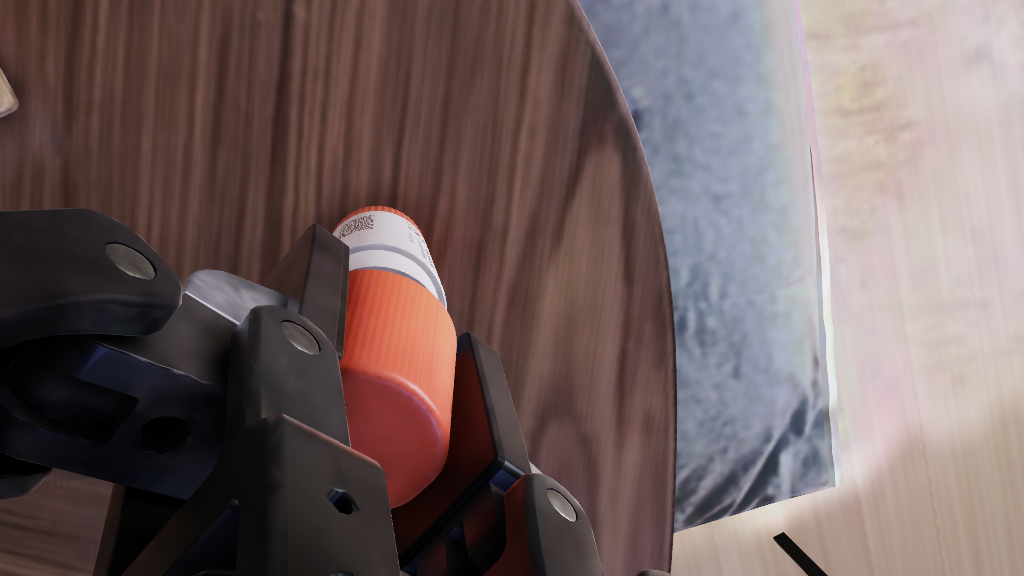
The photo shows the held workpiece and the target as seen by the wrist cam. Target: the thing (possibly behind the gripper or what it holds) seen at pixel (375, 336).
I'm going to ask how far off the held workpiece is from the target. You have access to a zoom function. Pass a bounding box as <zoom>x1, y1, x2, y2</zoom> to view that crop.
<zoom>220, 190, 520, 490</zoom>
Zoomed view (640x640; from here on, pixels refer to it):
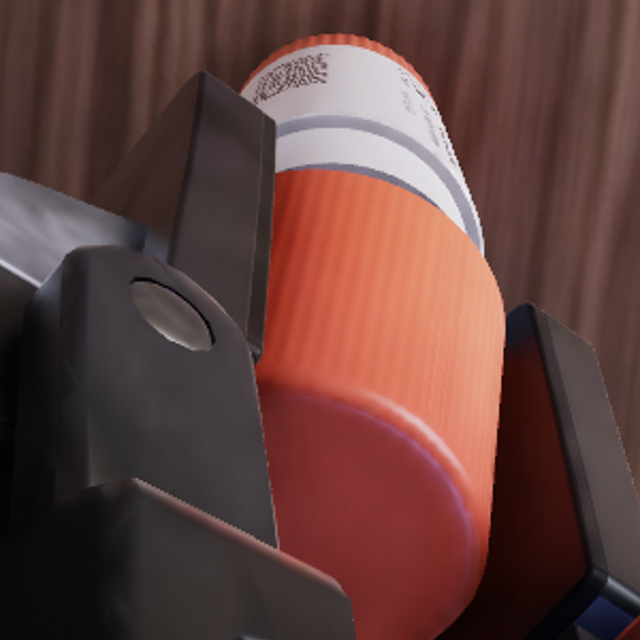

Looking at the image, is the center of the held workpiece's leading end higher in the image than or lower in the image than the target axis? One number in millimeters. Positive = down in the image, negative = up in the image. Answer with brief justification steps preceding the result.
Leading end at (326, 322), target at (331, 312)
Gap along the axis ≈ 5.6 mm
Pushed straight on, it lands at (327, 305)
Its miss has a component of 7.3 px up in the image
Scale that way ≈ 12.48 px/mm
Offset = 7.3 / 12.48 = 0.6 mm
Answer: -0.6

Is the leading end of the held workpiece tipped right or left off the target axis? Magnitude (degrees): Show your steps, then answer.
Leading end at (326, 322)
20 mm back along its center line: (291, 492)
If it were straight, that would be at (323, 394)
The difference has a component of 36.0 px left
At about 15.46 px/mm, that's 36.0 / 15.46 = 2.3 mm
Its back end leans asin(2.3 / 20) = 7° that way, so its leading end points right
Answer: 7 degrees right

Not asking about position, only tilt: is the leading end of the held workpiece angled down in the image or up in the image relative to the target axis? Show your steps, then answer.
Leading end at (326, 322)
20 mm back along its center line: (291, 492)
If it were straight, that would be at (323, 394)
The difference has a component of 103.1 px down in the image
At about 14.67 px/mm, that's 103.1 / 14.67 = 7.0 mm
Its back end leans asin(7.0 / 20) = 20° that way, so its leading end points up in the image
Answer: Up
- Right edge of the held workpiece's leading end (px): (505, 328)
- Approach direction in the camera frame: [-0.14, -0.18, 0.97]
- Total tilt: 22 degrees
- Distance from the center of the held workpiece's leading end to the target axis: 0.7 mm
